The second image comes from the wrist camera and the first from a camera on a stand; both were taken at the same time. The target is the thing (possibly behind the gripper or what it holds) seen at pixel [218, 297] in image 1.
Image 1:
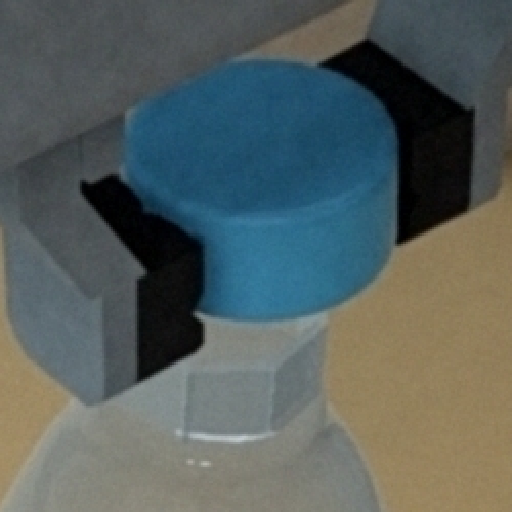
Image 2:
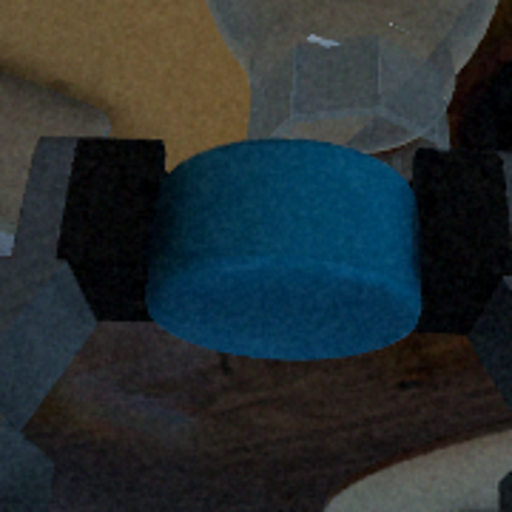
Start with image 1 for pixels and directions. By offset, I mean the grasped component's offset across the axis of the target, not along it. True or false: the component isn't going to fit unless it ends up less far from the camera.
True
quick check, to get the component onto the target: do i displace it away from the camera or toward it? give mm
toward the camera, 6 mm
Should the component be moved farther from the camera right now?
No
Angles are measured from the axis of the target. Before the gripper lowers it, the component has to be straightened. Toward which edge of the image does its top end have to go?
Right
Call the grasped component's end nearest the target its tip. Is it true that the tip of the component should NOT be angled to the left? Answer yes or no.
no
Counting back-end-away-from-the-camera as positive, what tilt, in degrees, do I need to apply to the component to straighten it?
-4.5 degrees
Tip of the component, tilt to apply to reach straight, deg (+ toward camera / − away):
-4.5°
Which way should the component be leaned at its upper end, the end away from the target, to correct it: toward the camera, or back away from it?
Toward the camera
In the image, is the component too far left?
No
